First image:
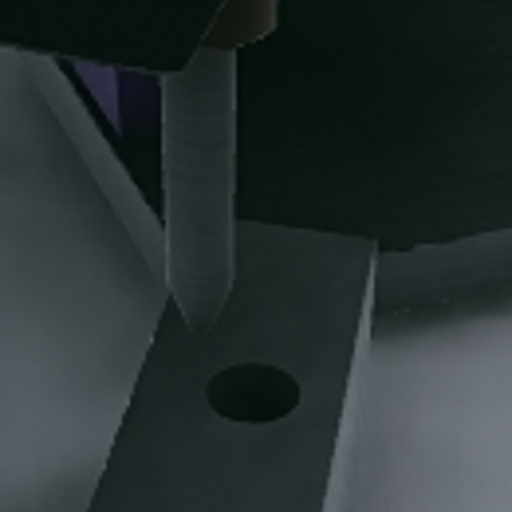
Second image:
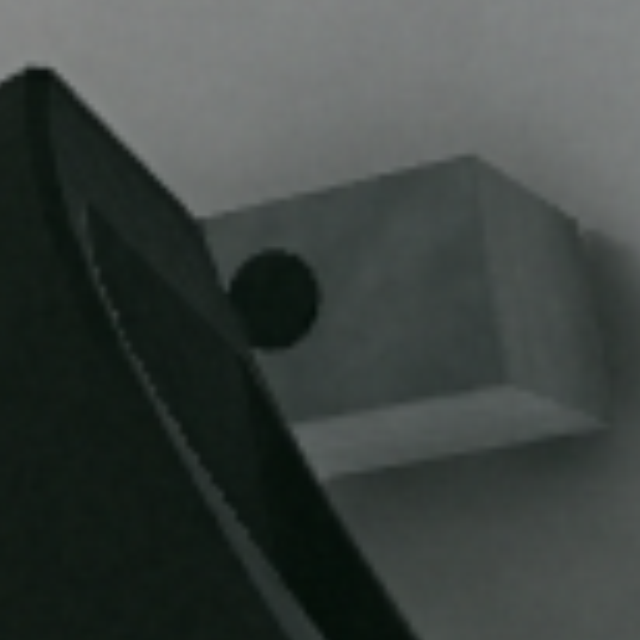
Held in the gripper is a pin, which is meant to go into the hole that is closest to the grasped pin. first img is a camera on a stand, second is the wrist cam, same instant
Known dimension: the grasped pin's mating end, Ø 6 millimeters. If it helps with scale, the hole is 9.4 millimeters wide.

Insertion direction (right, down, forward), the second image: [0.48, 0.23, 0.84]
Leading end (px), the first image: x=200, y=328
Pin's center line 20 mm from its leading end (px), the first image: x=198, y=160
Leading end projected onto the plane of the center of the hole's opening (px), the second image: x=279, y=355
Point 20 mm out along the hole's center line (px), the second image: x=176, y=263
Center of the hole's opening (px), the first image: x=253, y=392
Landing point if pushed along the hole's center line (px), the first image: x=202, y=386
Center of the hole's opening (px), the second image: x=272, y=300
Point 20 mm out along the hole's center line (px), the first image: x=254, y=238
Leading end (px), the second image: x=243, y=344
